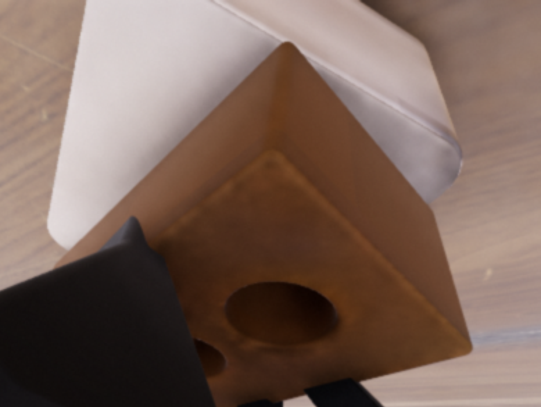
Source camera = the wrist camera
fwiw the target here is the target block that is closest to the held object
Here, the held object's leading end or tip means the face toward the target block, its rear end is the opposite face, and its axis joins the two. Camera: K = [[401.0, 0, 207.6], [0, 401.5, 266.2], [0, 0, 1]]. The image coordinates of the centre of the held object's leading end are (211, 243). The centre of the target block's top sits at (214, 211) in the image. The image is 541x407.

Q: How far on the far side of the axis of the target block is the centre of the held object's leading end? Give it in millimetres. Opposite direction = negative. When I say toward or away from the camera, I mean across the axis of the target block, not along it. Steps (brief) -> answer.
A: Leading end at (211, 243), target block at (214, 211)
Gap along the axis ≈ 8.2 mm
Pushed straight on, it lands at (215, 222)
Its miss has a component of 10.8 px to the far side
Scale that way ≈ 2.36 px/mm
Offset = 10.8 / 2.36 = 4.6 mm
Answer: +4.6

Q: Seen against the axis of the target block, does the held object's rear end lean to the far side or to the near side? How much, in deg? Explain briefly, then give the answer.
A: Leading end at (211, 243)
20 mm back along its center line: (197, 297)
If it were straight, that would be at (198, 300)
The difference has a component of 2.8 px to the near side
At about 2.07 px/mm, that's 2.8 / 2.07 = 1.4 mm
Its rear end leans asin(1.4 / 20) = 4° that way, so its leading end points to the far side
Answer: 4° to the near side

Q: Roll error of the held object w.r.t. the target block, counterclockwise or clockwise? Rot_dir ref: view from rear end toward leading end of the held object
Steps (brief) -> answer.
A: Across its leading end, its midline runs from (135, 184) to (273, 291)
Matched to the target block, that would run from (123, 202) to (290, 280)
So it's rolled about 17° clockwise
Answer: Clockwise

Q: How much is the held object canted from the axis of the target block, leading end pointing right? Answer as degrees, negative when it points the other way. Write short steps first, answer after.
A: Leading end at (211, 243)
20 mm back along its center line: (197, 297)
If it were straight, that would be at (198, 300)
The difference has a component of 1.7 px left
At about 3.87 px/mm, that's 1.7 / 3.87 = 0.4 mm
Its rear end leans asin(0.4 / 20) = 1° that way, so its leading end points right
Answer: +1
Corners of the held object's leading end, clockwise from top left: (54, 263), (288, 34), (436, 213), (175, 338)
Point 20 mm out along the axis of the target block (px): (203, 264)
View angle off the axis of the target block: 45°
